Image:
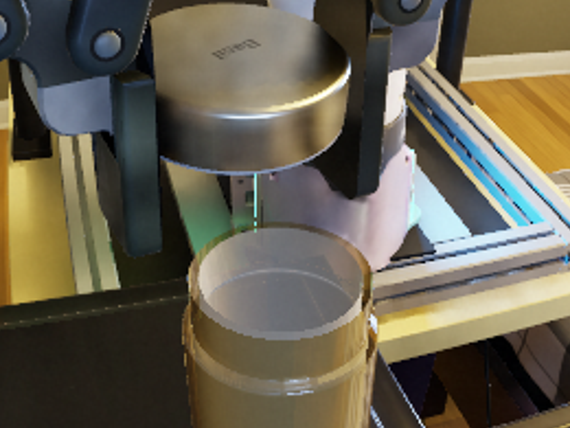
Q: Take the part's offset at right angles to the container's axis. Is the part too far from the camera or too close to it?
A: Too far from the camera, by 10.4 mm.
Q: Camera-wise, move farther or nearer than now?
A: Nearer
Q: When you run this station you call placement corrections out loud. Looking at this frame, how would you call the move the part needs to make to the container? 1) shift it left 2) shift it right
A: 2
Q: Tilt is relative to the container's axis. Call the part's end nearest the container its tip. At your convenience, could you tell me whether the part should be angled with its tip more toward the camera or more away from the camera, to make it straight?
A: Toward
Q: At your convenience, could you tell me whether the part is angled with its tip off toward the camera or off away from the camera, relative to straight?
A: Away
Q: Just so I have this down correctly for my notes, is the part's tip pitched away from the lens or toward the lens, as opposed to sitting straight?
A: Away
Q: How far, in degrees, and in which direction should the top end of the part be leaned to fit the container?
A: 2° to the left
